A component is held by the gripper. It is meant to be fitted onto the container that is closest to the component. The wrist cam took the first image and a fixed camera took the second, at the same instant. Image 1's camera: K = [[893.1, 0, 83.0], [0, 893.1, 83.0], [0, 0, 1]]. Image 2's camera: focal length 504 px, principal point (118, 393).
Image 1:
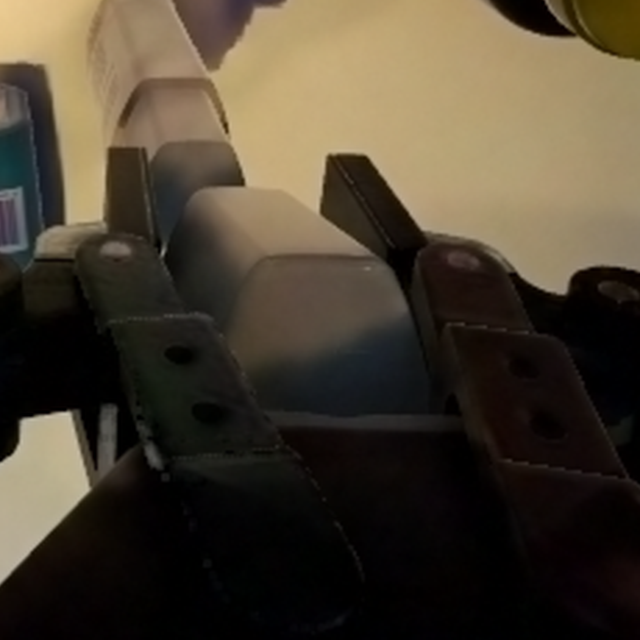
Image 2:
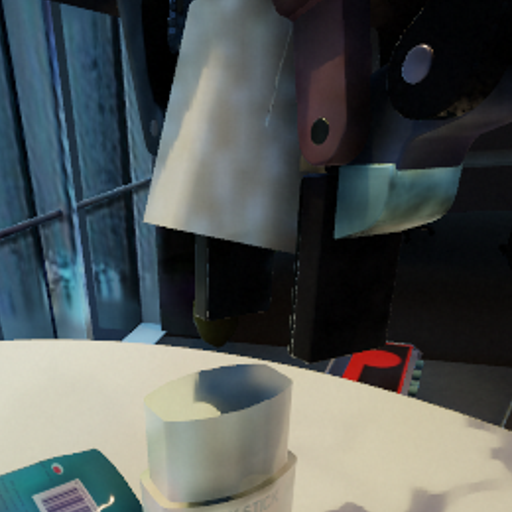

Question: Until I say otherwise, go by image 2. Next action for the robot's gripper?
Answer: Swing the component's tail end 15° left and 12° toward the camera, pivoting on its leading end. Move the component 5 mm left and 2 mm toward the camera. Then slide it straight on.
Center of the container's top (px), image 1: (189, 225)
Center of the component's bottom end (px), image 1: (237, 320)
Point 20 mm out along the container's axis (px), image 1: (207, 283)
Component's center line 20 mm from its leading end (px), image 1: (267, 366)
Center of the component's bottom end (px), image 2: (239, 242)
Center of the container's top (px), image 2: (218, 389)
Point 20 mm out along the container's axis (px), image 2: (217, 318)
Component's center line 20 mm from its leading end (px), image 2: (265, 150)
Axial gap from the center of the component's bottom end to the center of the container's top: 38 mm
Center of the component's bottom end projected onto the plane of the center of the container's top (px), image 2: (238, 385)
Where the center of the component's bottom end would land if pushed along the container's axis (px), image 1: (196, 203)
